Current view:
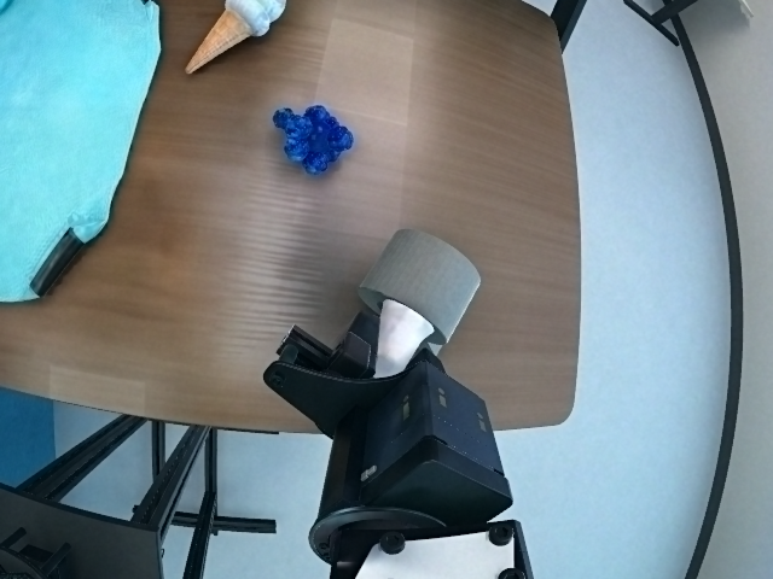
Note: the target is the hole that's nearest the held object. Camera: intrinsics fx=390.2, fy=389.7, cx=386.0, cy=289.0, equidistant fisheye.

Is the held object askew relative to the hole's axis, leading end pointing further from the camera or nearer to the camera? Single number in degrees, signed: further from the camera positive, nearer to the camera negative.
-1
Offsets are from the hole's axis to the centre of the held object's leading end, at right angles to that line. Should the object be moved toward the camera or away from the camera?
away from the camera
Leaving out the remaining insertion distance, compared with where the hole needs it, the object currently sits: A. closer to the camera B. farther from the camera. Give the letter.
A
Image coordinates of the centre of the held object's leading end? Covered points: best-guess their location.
x=409, y=315
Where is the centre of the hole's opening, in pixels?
x=401, y=318
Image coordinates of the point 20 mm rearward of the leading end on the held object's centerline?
x=388, y=348
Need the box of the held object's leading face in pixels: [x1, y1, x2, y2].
[384, 299, 434, 331]
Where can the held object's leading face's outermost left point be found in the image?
x=384, y=300
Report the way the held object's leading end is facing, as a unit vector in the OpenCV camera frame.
[0.53, -0.82, 0.24]
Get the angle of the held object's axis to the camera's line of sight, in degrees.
78
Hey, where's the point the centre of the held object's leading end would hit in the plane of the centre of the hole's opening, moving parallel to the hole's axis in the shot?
x=410, y=313
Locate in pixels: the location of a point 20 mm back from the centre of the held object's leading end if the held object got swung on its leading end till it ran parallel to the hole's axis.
x=388, y=348
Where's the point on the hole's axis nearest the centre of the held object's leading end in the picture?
x=399, y=320
